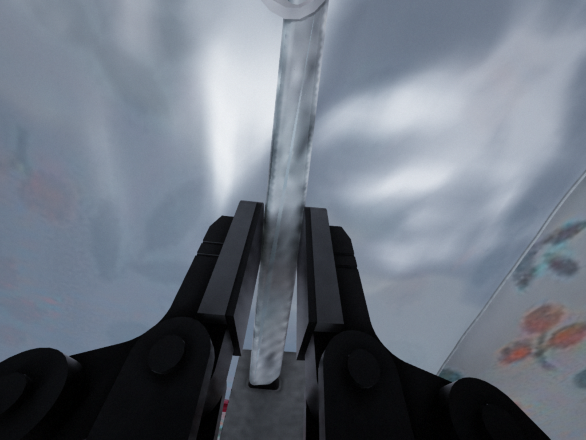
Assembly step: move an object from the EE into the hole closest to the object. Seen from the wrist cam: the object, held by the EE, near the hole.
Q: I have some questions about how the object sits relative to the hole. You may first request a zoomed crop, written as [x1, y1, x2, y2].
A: [210, 320, 320, 430]
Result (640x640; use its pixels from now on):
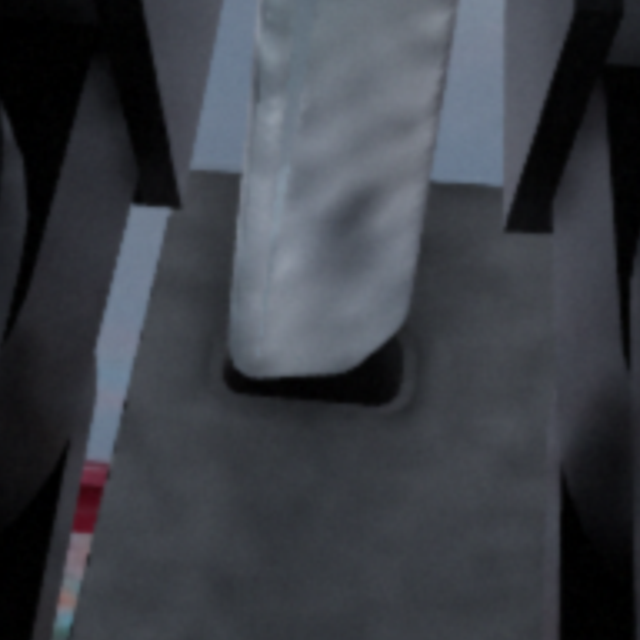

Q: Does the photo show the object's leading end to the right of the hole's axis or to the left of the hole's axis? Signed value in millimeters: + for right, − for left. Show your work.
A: Leading end at [319, 350], hole at [313, 361]
Gap along the axis ≈ 1.6 mm
Pushed straight in, it lands at [318, 361]
Its miss has a component of 4.2 px right
Scale that way ≈ 10.88 px/mm
Offset = 4.2 / 10.88 = 0.4 mm
So: 0.4

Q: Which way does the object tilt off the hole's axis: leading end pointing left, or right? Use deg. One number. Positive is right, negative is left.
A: 0

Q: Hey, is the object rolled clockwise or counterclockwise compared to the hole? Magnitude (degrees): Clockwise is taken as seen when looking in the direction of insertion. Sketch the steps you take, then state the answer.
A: Across its leading end, its midline runs from [274, 359] to [363, 341]
Matched to the hole, that would run from [275, 346] to [363, 354]
So it's rolled about 15° counterclockwise
So: 15° counterclockwise

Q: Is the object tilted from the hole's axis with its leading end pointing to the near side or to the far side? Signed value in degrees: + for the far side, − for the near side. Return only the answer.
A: 4

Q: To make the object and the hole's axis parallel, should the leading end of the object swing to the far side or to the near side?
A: near side
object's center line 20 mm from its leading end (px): [333, 223]
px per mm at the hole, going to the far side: 11.8
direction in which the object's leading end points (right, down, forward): [-0.12, 0.88, 0.47]
